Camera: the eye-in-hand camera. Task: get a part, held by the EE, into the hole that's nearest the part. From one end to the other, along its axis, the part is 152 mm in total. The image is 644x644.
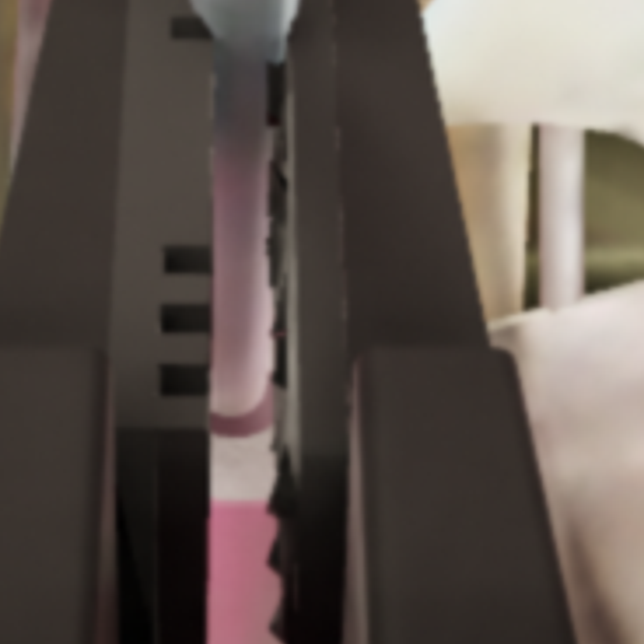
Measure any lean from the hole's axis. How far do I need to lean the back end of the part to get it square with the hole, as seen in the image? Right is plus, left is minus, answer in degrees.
2°
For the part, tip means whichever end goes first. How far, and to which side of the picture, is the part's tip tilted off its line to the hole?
2° to the right
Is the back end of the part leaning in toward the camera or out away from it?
toward
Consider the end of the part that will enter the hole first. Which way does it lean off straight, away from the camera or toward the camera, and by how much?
Away from the camera, 23°
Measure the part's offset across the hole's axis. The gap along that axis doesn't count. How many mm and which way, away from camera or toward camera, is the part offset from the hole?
1 mm toward the camera.
